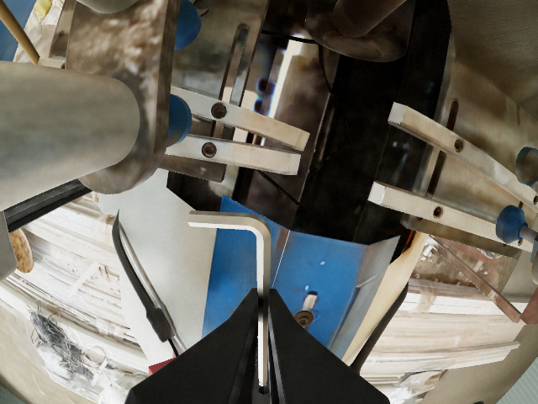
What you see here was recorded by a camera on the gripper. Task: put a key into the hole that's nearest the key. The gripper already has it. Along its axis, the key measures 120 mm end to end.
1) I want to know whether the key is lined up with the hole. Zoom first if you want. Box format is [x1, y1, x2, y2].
[210, 304, 310, 404]
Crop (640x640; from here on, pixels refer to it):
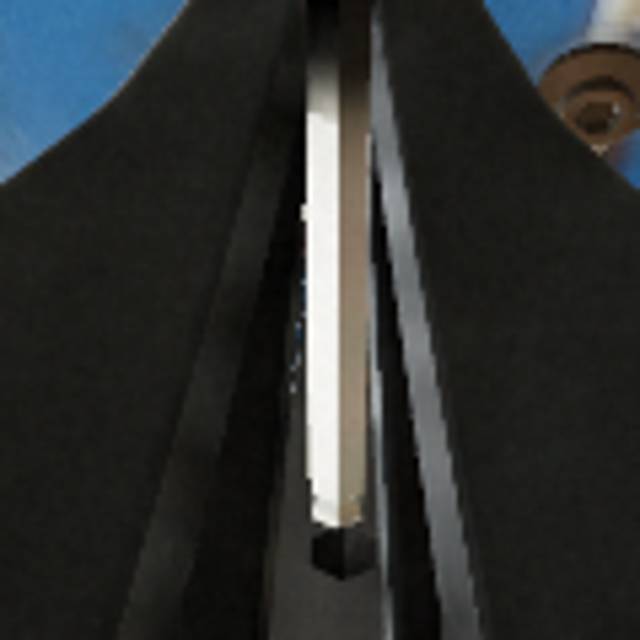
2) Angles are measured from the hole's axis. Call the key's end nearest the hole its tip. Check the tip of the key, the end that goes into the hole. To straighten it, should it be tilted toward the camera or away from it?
Toward the camera
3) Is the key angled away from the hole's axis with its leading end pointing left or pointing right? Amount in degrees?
0.3 deg right
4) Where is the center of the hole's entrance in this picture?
x=343, y=552
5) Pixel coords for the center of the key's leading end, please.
x=338, y=512
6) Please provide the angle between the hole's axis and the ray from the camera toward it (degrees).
33.0
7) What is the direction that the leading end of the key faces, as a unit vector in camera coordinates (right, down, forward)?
[-0.02, 0.90, 0.43]
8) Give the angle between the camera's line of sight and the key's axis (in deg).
25.8
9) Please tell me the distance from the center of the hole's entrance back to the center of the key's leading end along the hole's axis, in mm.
9.0
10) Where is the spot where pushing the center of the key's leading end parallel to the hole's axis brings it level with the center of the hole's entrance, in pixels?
x=337, y=558
